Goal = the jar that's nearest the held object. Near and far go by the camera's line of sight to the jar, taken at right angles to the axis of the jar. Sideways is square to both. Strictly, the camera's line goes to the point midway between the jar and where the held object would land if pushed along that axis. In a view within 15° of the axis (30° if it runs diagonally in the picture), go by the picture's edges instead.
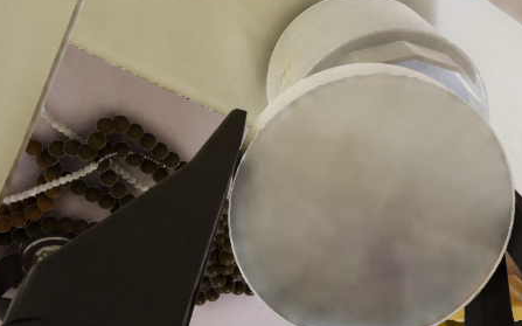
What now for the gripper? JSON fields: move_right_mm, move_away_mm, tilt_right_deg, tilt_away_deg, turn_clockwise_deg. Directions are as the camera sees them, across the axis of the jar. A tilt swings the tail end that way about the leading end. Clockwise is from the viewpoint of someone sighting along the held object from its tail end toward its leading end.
{"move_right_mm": 13.2, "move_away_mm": 11.0, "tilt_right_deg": -1, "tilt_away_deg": 15, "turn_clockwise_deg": 0}
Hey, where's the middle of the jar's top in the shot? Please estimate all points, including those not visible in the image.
[399, 150]
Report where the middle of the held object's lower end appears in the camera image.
[365, 193]
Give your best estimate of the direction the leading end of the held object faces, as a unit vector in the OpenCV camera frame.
[-0.15, -0.26, 0.95]
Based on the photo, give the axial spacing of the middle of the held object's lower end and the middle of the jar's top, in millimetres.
25 mm
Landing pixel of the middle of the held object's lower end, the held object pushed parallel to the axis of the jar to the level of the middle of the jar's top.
[340, 145]
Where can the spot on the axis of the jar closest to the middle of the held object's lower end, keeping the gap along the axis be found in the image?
[431, 197]
